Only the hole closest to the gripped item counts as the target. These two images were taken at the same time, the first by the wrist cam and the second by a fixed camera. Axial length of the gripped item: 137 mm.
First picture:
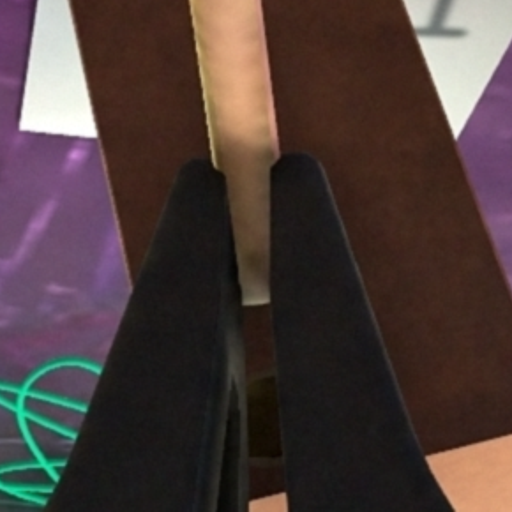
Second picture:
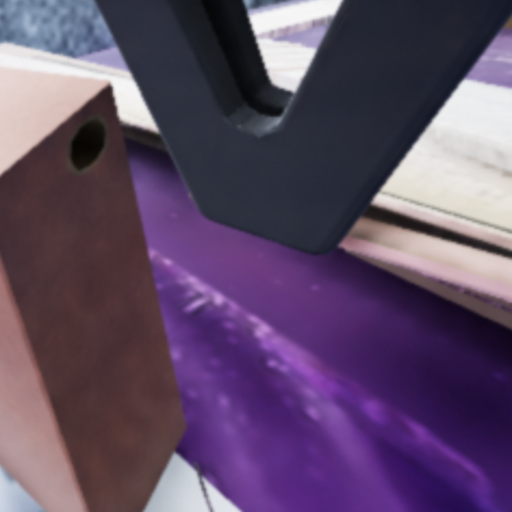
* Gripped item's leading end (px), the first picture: (264, 288)
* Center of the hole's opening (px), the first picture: (274, 416)
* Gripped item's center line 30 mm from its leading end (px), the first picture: (231, 43)
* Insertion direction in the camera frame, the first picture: [0.03, 0.65, 0.76]
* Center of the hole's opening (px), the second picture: (88, 143)
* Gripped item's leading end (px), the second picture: (196, 185)
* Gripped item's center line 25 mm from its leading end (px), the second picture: (444, 259)
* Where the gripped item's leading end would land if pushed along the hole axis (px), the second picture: (89, 156)
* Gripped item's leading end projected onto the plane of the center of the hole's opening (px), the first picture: (273, 392)
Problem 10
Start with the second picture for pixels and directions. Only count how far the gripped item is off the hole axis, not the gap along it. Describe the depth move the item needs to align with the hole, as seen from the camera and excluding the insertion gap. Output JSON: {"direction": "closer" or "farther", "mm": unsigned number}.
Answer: {"direction": "closer", "mm": 1.1}
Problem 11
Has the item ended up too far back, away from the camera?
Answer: Yes
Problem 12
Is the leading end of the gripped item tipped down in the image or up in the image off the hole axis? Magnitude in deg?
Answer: Up, 2°
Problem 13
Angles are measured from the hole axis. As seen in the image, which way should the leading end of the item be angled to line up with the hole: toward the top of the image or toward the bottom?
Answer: bottom
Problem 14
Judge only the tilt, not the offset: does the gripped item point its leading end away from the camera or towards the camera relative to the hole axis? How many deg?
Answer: Towards, 3°
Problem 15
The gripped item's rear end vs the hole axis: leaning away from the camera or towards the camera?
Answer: Away
